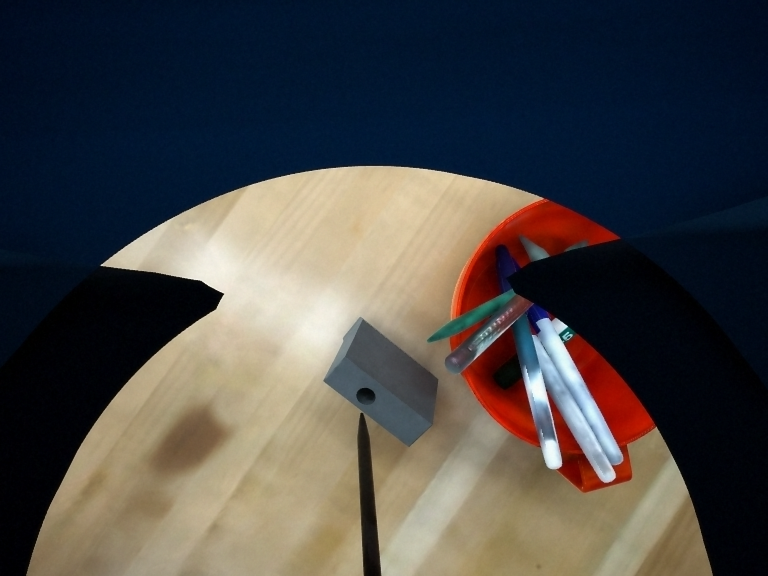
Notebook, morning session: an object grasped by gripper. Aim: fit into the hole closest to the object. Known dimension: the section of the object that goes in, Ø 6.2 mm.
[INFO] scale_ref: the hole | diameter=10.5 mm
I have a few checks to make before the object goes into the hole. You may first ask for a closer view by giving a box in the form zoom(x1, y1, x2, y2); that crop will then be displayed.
zoom(300, 360, 400, 460)
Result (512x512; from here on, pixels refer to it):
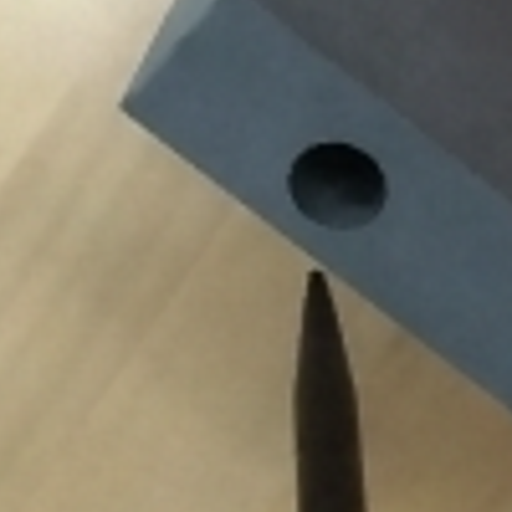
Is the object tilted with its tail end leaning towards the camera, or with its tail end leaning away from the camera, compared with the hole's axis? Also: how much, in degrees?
4° towards
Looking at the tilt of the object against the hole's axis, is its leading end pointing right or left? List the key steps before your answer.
Leading end at [316, 275]
30 mm back along its center line: [328, 463]
If it were straight, that would be at [252, 462]
The difference has a component of 72.4 px right
At about 11.07 px/mm, that's 72.4 / 11.07 = 6.5 mm
Its tail end leans asin(6.5 / 30) = 13° that way, so its leading end points left
Answer: Left
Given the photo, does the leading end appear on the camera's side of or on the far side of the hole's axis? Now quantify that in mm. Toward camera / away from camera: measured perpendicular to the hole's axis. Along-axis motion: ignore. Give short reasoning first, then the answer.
Leading end at [316, 275], hole at [337, 186]
Gap along the axis ≈ 12.2 mm
Pushed straight in, it lands at [339, 209]
Its miss has a component of 21.8 px away from the camera
Scale that way ≈ 8.12 px/mm
Offset = 21.8 / 8.12 = 2.7 mm
Answer: 2.7 mm to the far side
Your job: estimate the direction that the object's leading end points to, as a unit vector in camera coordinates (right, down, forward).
[-0.08, -0.35, 0.93]
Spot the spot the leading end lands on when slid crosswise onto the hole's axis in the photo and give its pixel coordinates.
[314, 251]
